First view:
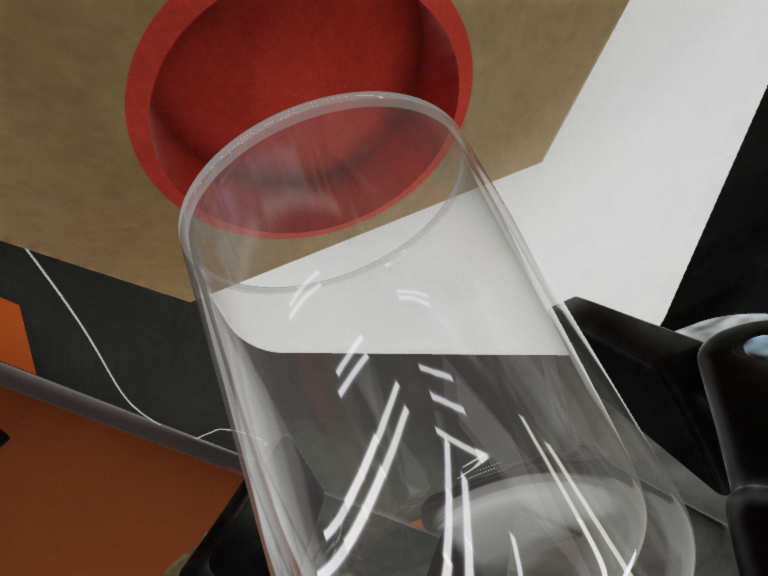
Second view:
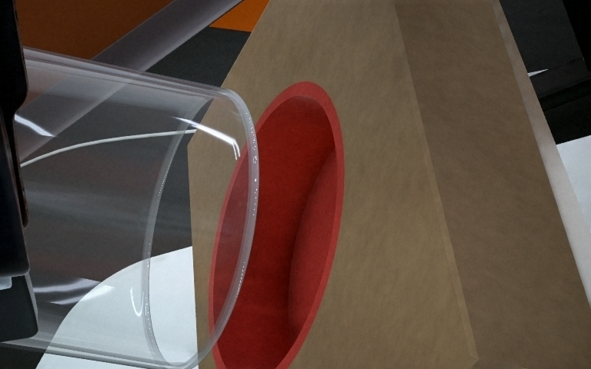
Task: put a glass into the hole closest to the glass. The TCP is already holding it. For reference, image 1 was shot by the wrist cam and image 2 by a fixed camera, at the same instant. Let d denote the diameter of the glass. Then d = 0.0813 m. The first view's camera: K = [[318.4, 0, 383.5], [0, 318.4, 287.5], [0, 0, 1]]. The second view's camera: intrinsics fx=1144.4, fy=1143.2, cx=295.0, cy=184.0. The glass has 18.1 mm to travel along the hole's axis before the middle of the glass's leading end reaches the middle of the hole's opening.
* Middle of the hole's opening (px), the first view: (325, 151)
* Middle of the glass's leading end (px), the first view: (338, 220)
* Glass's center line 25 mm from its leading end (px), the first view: (370, 294)
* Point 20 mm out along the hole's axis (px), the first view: (346, 207)
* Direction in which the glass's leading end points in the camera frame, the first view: [-0.39, -0.87, 0.30]
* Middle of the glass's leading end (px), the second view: (198, 229)
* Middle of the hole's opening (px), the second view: (269, 236)
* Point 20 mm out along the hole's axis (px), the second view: (203, 222)
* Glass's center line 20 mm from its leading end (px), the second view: (132, 217)
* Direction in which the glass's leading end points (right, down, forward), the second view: [0.89, 0.18, 0.42]
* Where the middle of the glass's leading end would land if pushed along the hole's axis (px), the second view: (256, 241)
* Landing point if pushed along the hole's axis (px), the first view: (321, 173)

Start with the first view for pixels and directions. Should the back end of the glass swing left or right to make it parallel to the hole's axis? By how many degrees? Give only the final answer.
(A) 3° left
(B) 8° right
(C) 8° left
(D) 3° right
A

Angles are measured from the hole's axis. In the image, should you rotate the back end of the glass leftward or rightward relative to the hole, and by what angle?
Leftward, 3°

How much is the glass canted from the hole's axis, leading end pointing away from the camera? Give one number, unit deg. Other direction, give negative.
+1

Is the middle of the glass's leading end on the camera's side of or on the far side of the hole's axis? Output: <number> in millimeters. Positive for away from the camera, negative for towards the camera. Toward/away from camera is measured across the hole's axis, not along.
+8.0
